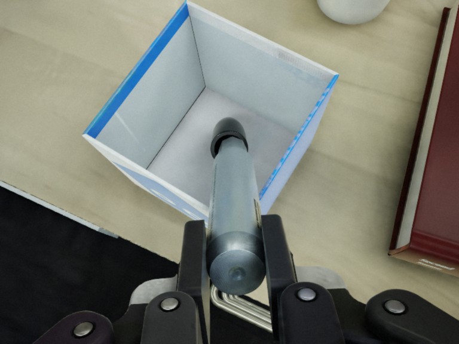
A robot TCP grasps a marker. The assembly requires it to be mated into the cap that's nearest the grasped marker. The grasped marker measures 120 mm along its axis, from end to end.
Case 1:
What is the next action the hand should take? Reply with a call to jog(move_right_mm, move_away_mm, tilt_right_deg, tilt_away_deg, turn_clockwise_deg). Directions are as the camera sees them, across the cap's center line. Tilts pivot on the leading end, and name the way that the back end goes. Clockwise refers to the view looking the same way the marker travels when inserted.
jog(-1.9, -0.3, 1, -1, 0)
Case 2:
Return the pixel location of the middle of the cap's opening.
(229, 149)
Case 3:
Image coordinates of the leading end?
(232, 149)
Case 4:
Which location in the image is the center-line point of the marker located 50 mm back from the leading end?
(233, 185)
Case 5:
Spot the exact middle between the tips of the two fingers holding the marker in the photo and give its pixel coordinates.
(235, 243)
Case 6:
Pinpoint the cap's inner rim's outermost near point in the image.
(228, 134)
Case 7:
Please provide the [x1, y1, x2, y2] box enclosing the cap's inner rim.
[214, 134, 244, 163]
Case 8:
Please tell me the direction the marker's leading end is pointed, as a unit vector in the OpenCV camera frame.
[0.00, -0.38, 0.92]
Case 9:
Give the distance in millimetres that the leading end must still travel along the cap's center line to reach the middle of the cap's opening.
0.6 mm
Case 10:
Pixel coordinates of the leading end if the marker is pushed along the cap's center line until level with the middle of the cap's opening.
(232, 149)
